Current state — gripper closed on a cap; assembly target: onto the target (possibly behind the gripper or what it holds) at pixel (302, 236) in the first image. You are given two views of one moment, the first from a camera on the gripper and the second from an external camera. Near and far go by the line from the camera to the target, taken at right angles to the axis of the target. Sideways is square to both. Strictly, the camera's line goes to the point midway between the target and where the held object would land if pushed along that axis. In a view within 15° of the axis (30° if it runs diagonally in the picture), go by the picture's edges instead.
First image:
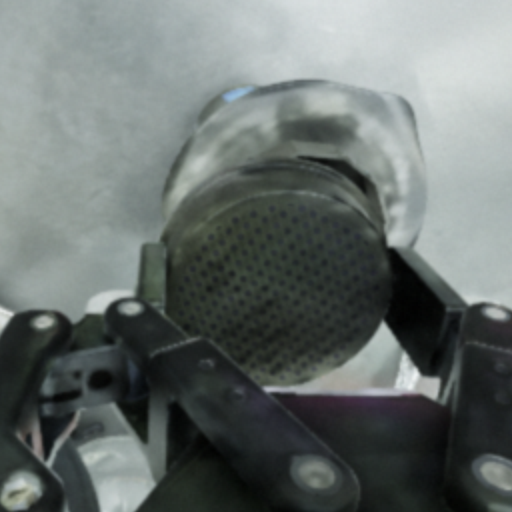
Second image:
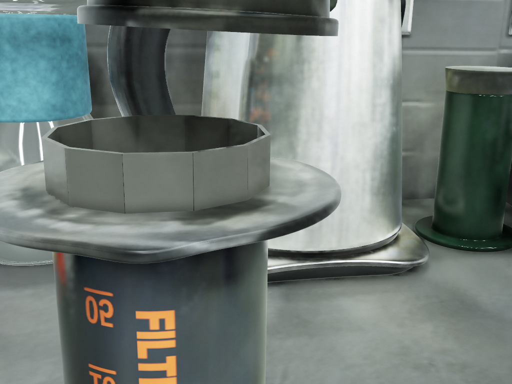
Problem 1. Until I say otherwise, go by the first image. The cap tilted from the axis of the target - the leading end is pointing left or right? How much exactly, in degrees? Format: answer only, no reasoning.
Right, 1°
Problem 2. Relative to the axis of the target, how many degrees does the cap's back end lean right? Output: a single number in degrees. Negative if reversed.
-1
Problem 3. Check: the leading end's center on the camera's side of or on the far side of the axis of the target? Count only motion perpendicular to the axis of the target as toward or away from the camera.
Camera's side
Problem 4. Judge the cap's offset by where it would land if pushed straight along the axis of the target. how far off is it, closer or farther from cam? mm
closer, 9 mm
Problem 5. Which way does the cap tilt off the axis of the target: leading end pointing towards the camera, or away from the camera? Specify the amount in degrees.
Away, 1°
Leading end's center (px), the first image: [267, 271]
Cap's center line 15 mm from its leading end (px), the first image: [275, 294]
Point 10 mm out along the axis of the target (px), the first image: [310, 248]
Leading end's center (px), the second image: [209, 31]
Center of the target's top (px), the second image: [159, 130]
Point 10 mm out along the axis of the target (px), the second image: [158, 95]
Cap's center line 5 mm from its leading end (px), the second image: [210, 13]
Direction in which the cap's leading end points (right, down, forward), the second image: [-0.04, 0.96, 0.26]
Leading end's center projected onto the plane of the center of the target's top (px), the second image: [210, 124]
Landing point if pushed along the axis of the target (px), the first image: [252, 236]
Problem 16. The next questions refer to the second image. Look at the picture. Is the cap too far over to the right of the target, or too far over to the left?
right
